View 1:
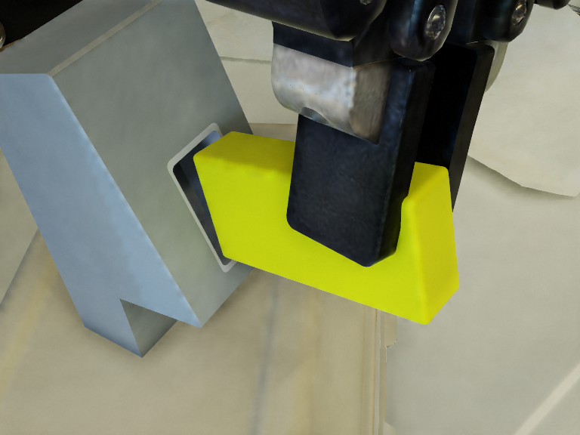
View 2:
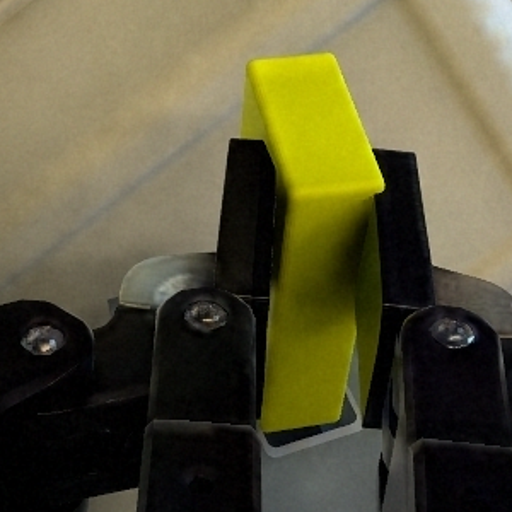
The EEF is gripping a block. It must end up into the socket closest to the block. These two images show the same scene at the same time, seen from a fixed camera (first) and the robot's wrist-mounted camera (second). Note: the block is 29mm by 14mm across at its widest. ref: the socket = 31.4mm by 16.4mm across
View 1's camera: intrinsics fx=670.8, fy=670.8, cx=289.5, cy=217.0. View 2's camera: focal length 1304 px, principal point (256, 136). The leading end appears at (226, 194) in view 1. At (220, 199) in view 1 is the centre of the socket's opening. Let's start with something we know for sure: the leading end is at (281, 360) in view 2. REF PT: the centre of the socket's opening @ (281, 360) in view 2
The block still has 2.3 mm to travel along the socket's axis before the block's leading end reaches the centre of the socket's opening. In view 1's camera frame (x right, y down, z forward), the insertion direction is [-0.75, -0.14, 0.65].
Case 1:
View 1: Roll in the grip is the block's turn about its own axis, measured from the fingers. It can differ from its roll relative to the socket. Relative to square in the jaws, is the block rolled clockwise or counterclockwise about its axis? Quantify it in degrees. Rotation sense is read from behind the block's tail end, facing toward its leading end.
15 degrees counterclockwise
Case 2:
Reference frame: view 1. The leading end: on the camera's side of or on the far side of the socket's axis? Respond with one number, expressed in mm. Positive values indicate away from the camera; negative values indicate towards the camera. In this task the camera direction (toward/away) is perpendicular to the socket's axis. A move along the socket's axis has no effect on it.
0
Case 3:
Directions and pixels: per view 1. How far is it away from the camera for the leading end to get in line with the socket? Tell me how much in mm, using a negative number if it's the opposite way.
0
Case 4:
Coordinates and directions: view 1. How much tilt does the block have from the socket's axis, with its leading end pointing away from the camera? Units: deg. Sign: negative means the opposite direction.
-1
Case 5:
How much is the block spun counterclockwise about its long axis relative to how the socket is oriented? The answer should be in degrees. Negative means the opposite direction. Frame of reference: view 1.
-9
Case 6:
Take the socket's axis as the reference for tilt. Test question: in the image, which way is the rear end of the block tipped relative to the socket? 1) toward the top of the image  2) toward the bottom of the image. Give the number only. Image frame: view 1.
2
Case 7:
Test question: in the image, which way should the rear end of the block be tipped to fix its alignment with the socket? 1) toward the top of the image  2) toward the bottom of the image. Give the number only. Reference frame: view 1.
1
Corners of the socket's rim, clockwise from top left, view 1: (170, 168), (215, 127), (262, 226), (224, 267)
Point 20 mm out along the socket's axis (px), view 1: (280, 210)
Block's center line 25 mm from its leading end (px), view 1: (304, 214)
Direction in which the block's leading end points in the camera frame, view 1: [-0.75, -0.20, 0.63]
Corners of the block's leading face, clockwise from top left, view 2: (225, 301), (300, 291), (341, 424), (260, 436)
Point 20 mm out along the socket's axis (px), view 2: (289, 294)
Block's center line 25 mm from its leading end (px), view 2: (293, 267)
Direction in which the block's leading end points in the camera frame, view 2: [-0.07, 0.72, 0.69]
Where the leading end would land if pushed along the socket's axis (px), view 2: (280, 367)
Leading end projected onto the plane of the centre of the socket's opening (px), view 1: (220, 193)
